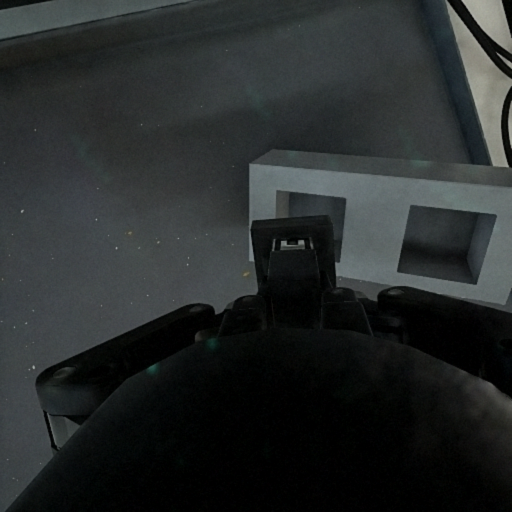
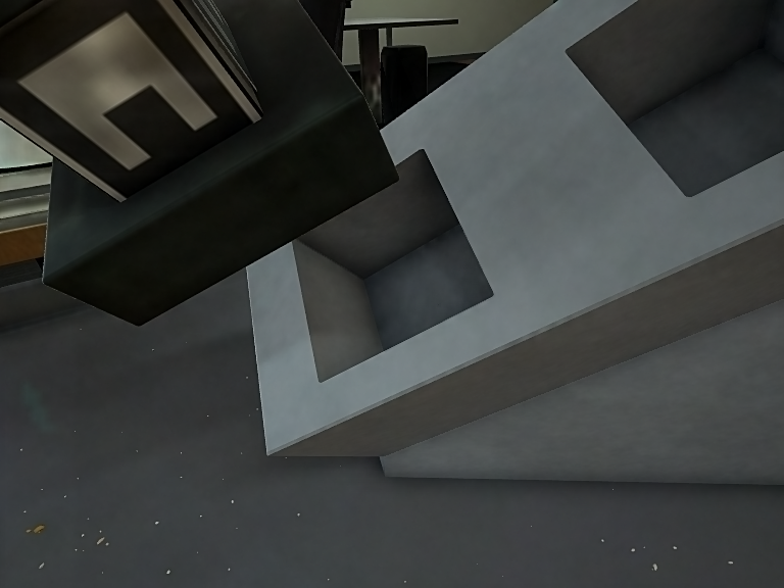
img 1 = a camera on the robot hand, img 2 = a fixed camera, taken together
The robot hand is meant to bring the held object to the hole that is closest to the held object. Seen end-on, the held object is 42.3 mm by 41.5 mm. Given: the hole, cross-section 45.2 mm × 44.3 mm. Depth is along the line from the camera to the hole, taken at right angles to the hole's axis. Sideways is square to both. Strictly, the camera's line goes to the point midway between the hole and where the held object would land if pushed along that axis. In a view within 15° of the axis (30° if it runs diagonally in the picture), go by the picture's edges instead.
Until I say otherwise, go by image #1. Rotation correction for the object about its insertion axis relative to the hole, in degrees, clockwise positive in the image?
+7.6
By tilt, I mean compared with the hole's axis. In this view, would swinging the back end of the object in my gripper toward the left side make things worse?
No
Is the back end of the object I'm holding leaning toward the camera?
Yes.
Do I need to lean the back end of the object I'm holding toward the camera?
No.
